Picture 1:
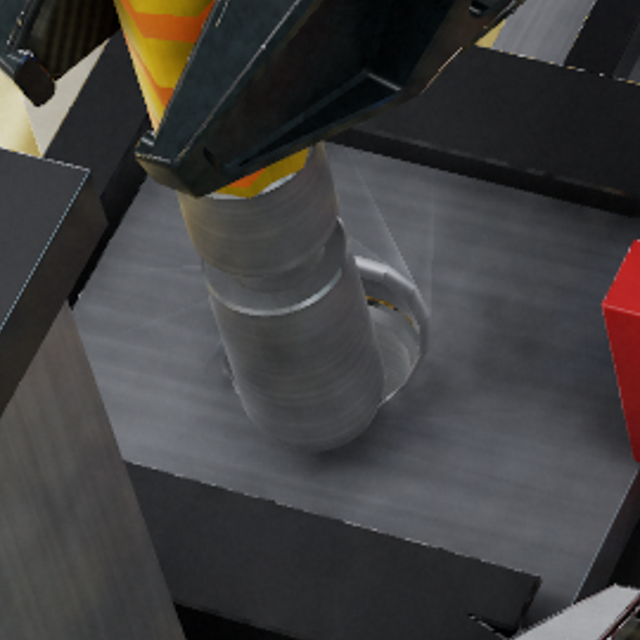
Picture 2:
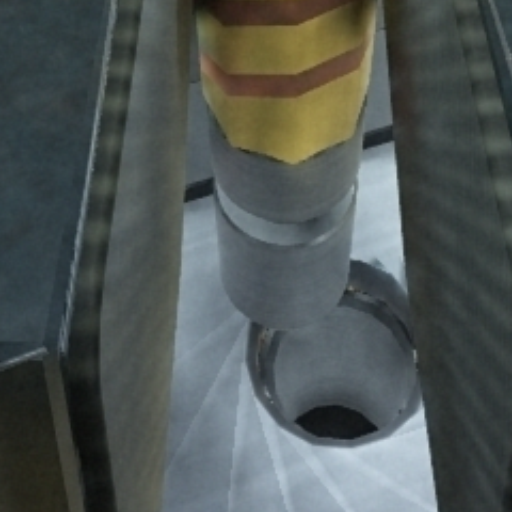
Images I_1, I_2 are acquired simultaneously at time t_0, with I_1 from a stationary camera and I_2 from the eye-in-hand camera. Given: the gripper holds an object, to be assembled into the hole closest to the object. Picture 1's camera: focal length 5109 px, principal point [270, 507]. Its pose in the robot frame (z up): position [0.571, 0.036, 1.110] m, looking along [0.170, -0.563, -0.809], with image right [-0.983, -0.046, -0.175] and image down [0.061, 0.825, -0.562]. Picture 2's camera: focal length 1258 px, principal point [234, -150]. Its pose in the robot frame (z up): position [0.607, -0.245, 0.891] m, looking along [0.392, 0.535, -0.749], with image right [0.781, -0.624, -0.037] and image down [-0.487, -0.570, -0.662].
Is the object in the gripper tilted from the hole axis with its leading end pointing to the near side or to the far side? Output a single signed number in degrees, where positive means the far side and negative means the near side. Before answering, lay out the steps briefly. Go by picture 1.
If it were straight, the object would be seen about 37° from end-on
It's seen about 38° from end-on
Its upper end leans 38 - 37 = 1° to the far side, so its leading end points to the near side
So: -1

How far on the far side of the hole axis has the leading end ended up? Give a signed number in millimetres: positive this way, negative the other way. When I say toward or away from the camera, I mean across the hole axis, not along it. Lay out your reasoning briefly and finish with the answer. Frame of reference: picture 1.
Picture 1: leading end at [319, 403], hole at [326, 338]
Picture 2: leading end at [284, 277], hole at [338, 349]
Let g be the gap along the axis, d the offset away from picture 1's camera, and s the offset to the right in picture 1
s ≈ -2.1 mm
In picture 1 it looks -4.9 mm out along the axis: 0.61 g + 0.79 d = -4.9
In picture 2 it looks 5.7 mm out along the axis: 0.34 g - 0.46 d - 0.82 s = 5.7
Solving: g = 1.6 mm, d = -7.5 mm
So: -7.5
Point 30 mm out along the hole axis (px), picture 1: [263, 113]
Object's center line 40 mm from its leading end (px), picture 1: [227, 93]
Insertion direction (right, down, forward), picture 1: [0.18, 0.56, 0.81]
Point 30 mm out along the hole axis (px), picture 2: [348, 201]
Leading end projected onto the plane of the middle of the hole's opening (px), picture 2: [284, 284]
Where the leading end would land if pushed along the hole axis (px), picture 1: [322, 415]
